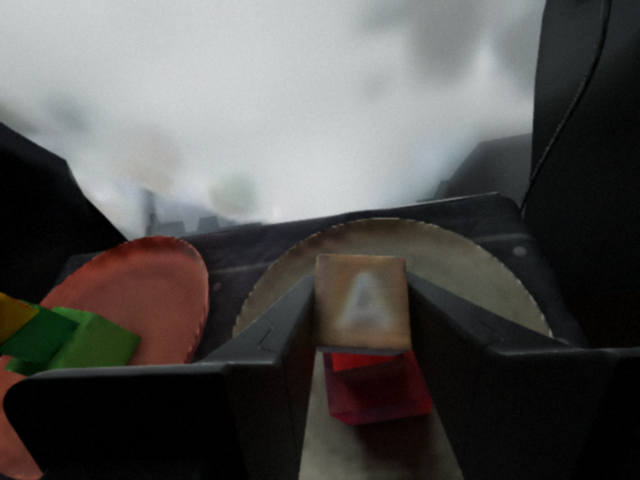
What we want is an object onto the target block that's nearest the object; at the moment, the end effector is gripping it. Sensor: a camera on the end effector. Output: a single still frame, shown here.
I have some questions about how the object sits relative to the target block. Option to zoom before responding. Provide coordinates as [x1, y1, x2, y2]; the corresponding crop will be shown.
[290, 250, 480, 440]
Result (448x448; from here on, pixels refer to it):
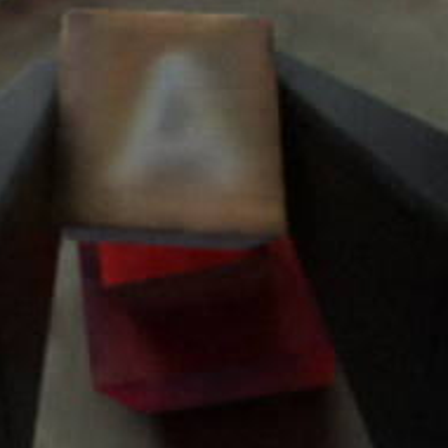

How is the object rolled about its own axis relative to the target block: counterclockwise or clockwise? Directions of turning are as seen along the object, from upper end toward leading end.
Clockwise

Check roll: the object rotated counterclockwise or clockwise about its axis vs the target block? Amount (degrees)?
Clockwise, 12°

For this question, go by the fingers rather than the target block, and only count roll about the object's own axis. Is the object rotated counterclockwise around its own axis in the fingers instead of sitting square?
No

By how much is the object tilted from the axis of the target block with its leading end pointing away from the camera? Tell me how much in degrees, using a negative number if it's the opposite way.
16
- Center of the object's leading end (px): [155, 153]
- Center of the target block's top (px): [168, 189]
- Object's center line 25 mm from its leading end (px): [165, 120]
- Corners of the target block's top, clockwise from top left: [82, 134], [227, 102], [271, 256], [102, 288]
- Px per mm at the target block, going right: 5.3
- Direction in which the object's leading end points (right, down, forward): [0.06, 0.42, 0.91]
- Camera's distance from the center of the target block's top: 13.5 cm
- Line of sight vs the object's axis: 11°
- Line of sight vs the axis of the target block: 22°
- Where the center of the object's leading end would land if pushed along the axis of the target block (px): [169, 189]
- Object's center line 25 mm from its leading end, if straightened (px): [126, 83]
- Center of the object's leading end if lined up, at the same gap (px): [154, 153]
